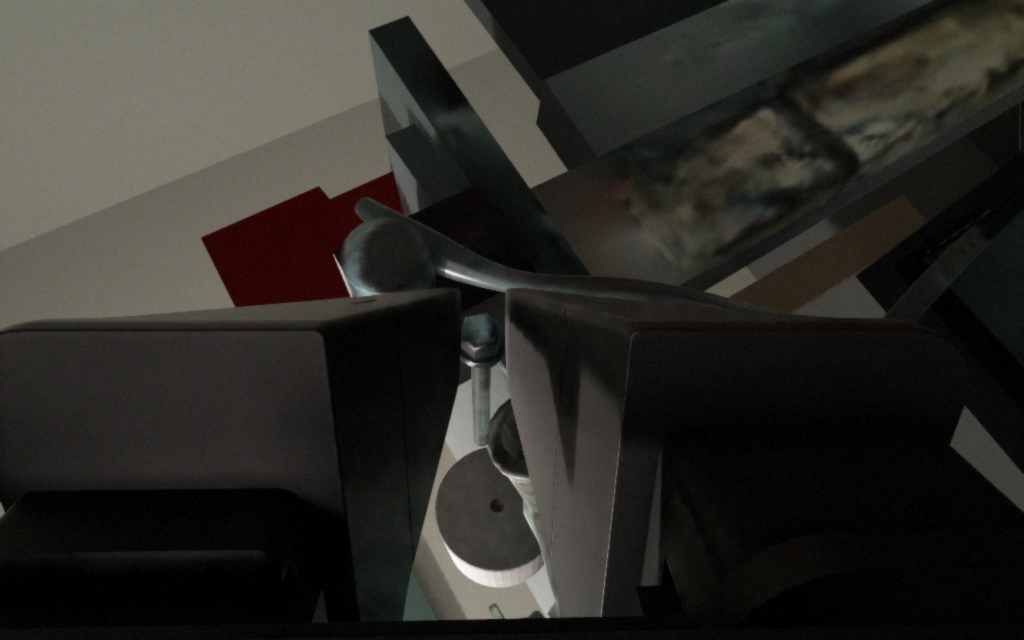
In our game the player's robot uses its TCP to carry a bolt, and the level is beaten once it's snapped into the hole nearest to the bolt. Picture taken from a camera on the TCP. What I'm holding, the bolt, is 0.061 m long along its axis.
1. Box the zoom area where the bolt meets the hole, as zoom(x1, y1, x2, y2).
zoom(410, 390, 590, 570)
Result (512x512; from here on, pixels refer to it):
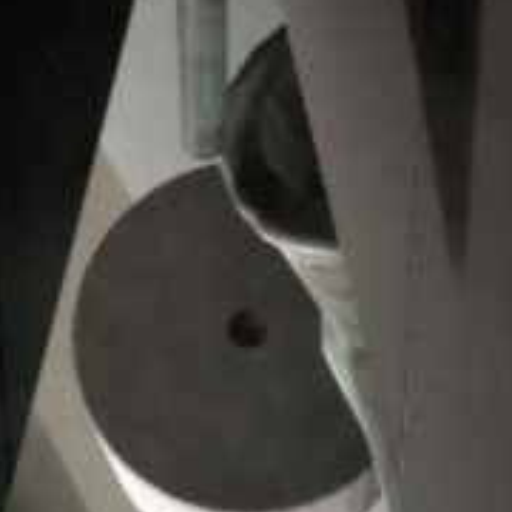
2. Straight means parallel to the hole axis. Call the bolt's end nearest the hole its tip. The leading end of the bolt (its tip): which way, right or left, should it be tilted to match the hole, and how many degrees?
Right, 3°
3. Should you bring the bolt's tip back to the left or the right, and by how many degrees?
The right, 3°
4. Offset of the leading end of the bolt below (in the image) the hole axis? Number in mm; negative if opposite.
0
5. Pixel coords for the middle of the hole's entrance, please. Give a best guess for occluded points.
(247, 328)
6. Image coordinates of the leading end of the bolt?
(203, 141)
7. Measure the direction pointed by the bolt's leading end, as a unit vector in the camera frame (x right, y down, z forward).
[-0.04, 0.52, 0.86]
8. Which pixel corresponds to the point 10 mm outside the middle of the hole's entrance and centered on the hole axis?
(244, 308)
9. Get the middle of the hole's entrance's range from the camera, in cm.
24.6 cm
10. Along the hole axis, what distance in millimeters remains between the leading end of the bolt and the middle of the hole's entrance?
Can't tell exactly when looking along the axis: roughly 55 to 80 mm. A look from the side would help.
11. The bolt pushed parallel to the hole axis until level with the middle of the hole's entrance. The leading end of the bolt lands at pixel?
(234, 331)
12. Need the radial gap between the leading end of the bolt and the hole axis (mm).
2 mm
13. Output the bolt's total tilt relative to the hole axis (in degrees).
3 degrees
